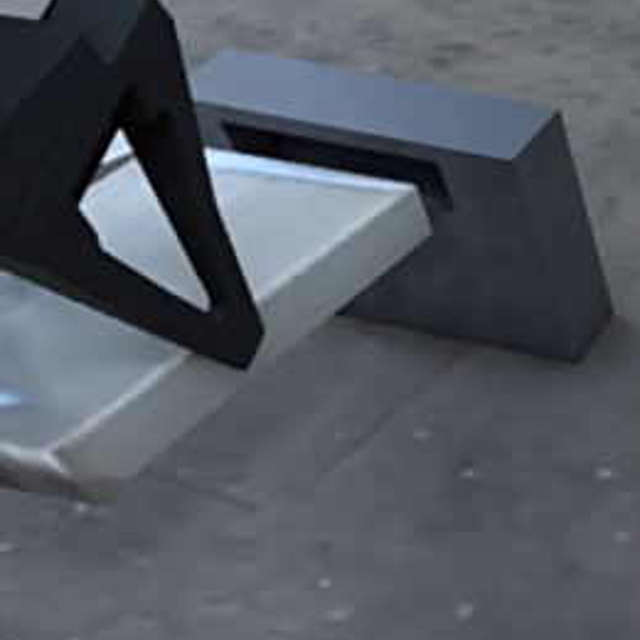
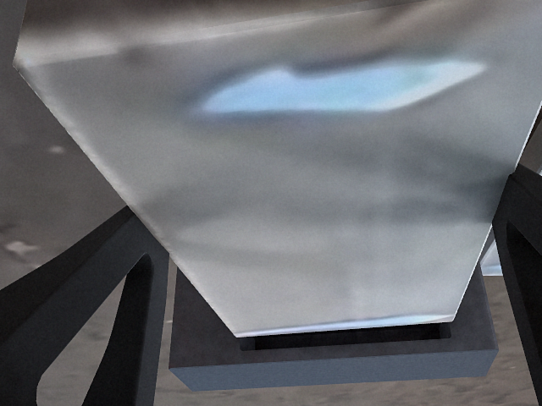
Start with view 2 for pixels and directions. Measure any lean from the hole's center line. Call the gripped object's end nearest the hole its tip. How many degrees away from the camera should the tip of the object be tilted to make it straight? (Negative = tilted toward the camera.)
-5°
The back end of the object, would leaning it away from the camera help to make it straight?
Yes
